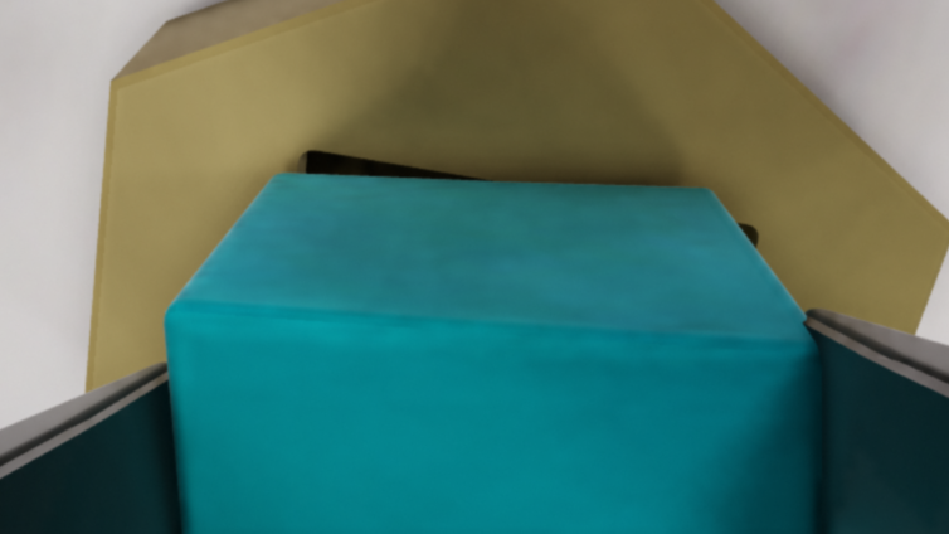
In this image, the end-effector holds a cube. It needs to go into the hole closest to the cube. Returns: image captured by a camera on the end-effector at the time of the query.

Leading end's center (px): (494, 363)
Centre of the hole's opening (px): (504, 374)
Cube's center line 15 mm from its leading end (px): (501, 432)
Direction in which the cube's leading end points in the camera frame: [-0.04, -0.25, 0.97]
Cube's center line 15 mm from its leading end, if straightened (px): (503, 450)
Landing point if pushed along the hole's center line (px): (492, 339)
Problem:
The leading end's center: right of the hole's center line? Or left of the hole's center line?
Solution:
Left
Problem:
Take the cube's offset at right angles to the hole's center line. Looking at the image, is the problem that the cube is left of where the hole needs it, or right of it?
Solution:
It's left of it.
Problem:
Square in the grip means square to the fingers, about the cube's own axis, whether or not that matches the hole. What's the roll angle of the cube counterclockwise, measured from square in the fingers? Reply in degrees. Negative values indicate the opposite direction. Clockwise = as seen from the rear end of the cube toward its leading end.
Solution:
-8
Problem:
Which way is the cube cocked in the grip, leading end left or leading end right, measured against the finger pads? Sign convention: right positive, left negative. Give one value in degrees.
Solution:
-2
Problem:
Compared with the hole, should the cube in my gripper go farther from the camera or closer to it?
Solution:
It should go farther from the camera.
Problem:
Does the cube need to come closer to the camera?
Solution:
No.
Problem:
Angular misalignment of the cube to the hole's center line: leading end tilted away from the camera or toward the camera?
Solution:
Away
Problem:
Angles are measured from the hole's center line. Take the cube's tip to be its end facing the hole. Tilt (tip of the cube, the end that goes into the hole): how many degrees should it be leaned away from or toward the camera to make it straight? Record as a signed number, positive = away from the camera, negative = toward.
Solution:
-7°
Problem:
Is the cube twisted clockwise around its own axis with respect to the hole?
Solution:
No
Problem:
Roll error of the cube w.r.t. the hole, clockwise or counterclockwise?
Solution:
Counterclockwise
